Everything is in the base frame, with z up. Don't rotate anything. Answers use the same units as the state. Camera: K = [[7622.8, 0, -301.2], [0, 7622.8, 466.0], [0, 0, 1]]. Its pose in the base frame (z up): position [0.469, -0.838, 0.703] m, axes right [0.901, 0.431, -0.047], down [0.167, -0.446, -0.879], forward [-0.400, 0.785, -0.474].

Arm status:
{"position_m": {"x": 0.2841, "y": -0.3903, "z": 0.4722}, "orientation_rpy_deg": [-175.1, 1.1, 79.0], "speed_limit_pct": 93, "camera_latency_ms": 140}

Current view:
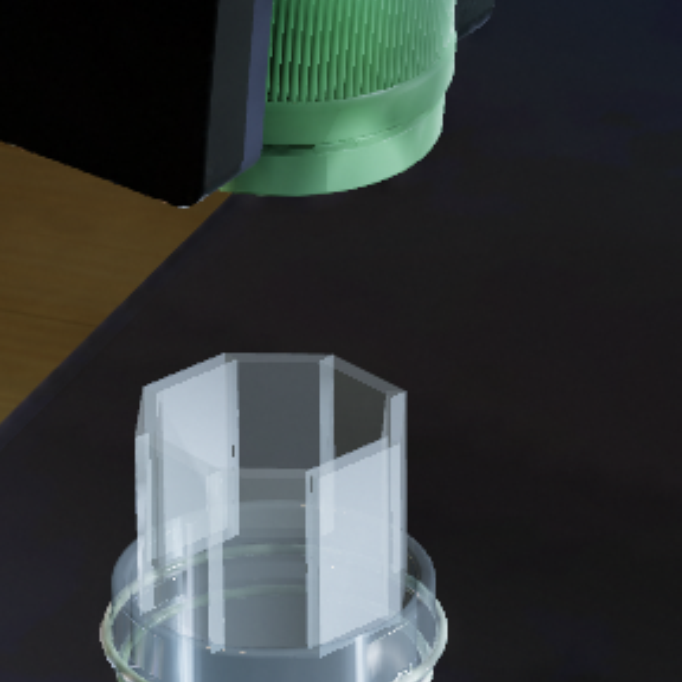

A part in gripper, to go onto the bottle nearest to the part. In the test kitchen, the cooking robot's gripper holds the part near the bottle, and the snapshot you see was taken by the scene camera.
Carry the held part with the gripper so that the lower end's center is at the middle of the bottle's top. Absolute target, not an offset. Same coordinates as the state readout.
{"x": 0.2800, "y": -0.3794, "z": 0.4421}
